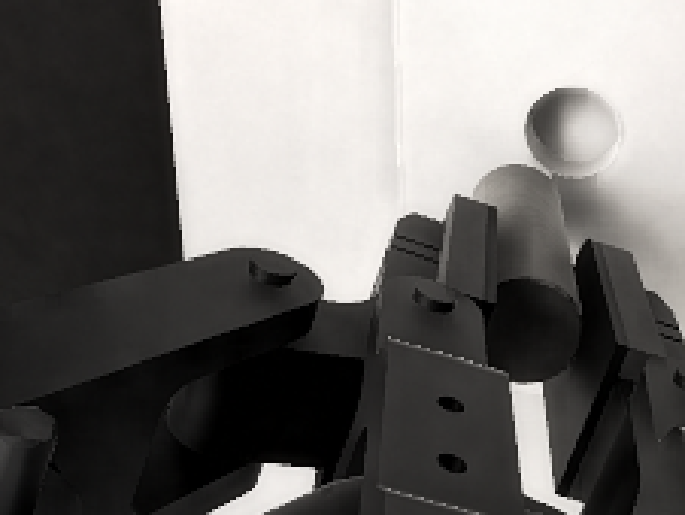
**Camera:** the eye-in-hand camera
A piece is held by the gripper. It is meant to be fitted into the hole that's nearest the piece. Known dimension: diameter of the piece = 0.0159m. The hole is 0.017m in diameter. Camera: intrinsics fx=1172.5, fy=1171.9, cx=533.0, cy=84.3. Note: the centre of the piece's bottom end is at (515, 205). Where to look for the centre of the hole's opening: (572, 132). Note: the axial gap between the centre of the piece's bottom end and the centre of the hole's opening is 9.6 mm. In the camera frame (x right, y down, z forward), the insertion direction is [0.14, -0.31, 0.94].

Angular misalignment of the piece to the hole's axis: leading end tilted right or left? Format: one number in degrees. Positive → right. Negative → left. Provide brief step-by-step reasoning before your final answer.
Leading end at (515, 205)
30 mm back along its center line: (520, 274)
If it were straight, that would be at (484, 284)
The difference has a component of 30.8 px right
At about 6.56 px/mm, that's 30.8 / 6.56 = 4.7 mm
Its rear end leans asin(4.7 / 30) = 9° that way, so its leading end points left
So: -9
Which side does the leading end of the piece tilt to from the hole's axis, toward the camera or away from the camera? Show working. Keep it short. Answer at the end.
Leading end at (515, 205)
30 mm back along its center line: (520, 274)
If it were straight, that would be at (484, 284)
The difference has a component of 19.6 px toward the camera
At about 5.81 px/mm, that's 19.6 / 5.81 = 3.4 mm
Its rear end leans asin(3.4 / 30) = 7° that way, so its leading end points away from the camera
So: Away
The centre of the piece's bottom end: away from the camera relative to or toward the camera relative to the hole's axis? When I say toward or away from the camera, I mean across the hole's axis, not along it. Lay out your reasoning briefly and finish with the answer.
Leading end at (515, 205), hole at (572, 132)
Gap along the axis ≈ 9.6 mm
Pushed straight in, it lands at (523, 184)
Its miss has a component of 65.5 px away from the camera
Scale that way ≈ 5.05 px/mm
Offset = 65.5 / 5.05 = 13.0 mm
So: Away
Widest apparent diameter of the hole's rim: 95 px
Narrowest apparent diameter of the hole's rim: 88 px
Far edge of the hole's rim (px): (557, 174)
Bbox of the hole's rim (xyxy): [525, 87, 620, 176]
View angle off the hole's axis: 21°
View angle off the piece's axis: 21°
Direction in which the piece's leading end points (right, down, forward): [-0.04, -0.25, 0.97]
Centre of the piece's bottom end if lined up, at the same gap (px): (566, 151)
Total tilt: 11°
